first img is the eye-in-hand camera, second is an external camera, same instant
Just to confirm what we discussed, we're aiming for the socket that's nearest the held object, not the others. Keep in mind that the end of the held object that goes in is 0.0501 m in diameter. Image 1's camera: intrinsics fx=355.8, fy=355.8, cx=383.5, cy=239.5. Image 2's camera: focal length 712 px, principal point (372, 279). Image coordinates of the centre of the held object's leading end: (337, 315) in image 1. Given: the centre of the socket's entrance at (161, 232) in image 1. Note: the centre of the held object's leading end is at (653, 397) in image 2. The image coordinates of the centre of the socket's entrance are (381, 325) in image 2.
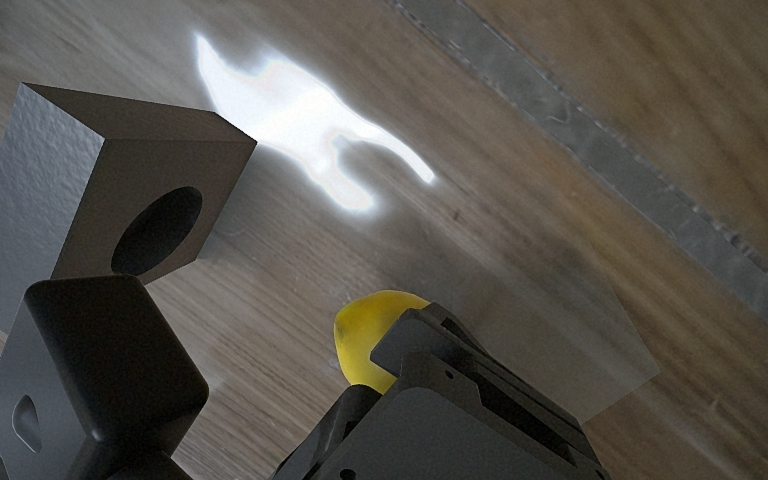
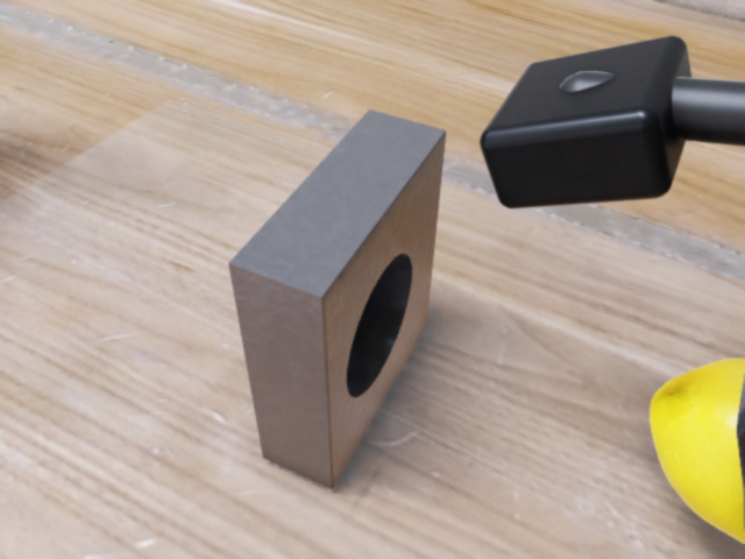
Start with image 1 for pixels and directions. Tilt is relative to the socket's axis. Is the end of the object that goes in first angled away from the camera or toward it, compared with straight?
toward
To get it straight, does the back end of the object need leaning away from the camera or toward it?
Toward the camera
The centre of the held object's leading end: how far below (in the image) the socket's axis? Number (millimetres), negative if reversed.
-13.0
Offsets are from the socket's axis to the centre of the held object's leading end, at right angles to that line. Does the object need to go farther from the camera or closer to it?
Farther from the camera, by 5.0 mm.
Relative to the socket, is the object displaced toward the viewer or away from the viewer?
Toward the viewer
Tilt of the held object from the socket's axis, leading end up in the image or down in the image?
down
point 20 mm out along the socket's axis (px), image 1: (197, 256)
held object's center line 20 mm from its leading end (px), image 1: (371, 333)
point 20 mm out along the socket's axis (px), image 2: (435, 345)
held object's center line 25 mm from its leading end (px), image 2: (728, 434)
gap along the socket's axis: 90.3 mm
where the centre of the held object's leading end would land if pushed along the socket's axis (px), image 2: (397, 305)
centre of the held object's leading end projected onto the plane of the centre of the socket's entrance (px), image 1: (177, 207)
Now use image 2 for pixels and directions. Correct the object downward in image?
Yes
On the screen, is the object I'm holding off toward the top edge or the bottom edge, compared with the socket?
top
